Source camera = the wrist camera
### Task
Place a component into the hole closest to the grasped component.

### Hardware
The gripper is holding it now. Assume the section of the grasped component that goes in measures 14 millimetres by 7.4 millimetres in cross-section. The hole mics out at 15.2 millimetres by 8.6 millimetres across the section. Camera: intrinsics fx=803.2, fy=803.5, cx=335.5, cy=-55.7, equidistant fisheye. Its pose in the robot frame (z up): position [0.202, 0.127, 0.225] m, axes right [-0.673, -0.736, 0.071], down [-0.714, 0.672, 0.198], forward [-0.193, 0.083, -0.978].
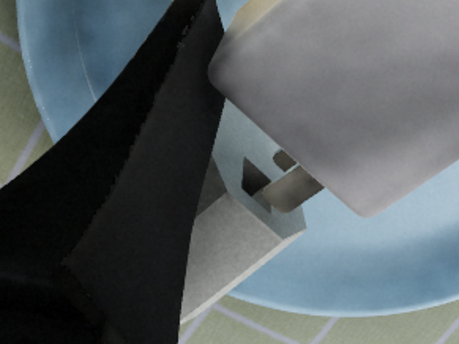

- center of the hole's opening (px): (256, 184)
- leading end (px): (276, 185)
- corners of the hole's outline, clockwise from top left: (243, 155), (271, 180), (270, 214), (241, 188)
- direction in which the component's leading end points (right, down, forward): [-0.72, 0.62, 0.31]
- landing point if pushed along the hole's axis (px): (263, 196)
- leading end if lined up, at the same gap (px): (270, 172)
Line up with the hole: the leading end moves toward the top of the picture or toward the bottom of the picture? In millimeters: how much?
up, 2.9 mm
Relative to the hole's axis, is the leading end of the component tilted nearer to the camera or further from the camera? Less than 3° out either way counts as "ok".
further
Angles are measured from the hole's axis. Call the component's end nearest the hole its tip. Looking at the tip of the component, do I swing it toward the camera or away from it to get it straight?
Toward
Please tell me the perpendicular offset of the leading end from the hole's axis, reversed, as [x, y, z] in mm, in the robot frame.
[1.9, 0.0, -3.0]
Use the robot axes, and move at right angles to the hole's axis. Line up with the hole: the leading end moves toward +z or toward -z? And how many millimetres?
-z, 3.0 mm
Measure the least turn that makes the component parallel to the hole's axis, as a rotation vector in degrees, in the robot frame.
[13, 0, -1]
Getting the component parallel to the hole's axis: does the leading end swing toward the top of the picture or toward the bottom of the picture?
down
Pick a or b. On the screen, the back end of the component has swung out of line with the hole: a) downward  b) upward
a
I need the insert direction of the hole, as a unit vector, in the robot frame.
[0.00, 1.00, 0.00]
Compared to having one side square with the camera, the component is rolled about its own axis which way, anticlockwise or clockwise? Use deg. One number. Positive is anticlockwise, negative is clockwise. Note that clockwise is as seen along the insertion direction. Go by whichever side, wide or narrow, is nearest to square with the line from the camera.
23
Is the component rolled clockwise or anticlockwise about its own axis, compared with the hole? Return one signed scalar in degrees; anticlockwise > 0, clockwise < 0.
0
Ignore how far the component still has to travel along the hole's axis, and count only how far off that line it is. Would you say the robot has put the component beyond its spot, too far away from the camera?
No
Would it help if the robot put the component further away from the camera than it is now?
Yes
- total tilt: 13°
